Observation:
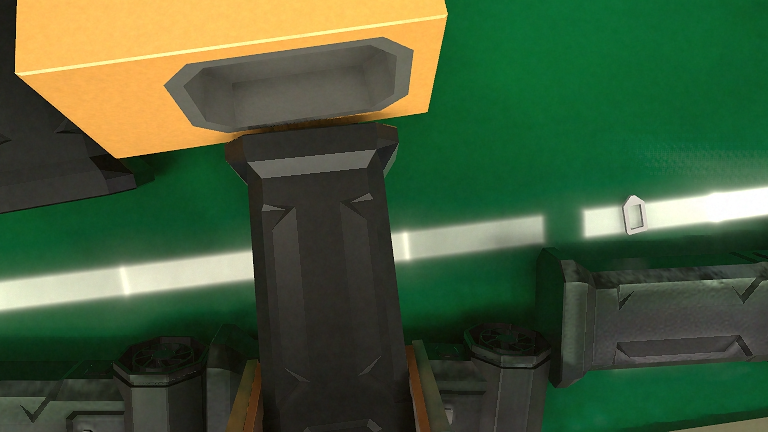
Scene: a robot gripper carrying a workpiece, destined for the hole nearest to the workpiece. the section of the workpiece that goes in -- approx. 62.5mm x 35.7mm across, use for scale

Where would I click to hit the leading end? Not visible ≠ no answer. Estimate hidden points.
(314,144)
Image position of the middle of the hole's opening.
(296,90)
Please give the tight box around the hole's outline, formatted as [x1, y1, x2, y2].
[184, 46, 396, 126]
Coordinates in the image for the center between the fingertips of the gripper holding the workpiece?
(337,369)
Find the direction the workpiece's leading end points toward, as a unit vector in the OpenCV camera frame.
[-0.12, -0.97, 0.19]
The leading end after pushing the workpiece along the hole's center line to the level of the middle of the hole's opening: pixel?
(312,134)
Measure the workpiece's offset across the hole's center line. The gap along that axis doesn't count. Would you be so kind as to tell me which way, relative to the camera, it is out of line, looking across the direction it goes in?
Away from the camera
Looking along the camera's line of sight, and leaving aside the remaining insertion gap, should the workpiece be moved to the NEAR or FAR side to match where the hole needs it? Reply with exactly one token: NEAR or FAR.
NEAR
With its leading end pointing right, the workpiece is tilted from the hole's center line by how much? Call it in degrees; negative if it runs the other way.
3
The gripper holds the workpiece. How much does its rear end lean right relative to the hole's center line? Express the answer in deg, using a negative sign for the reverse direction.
-3
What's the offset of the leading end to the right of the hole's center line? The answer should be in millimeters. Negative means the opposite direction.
3.2
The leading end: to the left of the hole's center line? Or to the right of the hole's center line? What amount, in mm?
right, 3.2 mm
